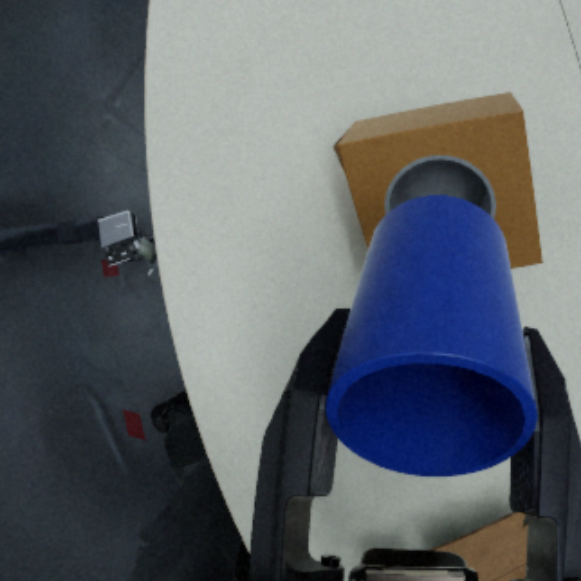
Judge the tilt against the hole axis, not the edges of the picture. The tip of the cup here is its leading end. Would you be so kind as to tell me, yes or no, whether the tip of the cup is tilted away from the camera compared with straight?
No
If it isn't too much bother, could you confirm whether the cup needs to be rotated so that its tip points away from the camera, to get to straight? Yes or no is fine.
Yes
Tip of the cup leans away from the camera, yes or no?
No
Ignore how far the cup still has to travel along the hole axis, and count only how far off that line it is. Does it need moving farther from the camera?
Yes.
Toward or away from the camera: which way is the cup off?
Toward the camera
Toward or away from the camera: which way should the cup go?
Away from the camera
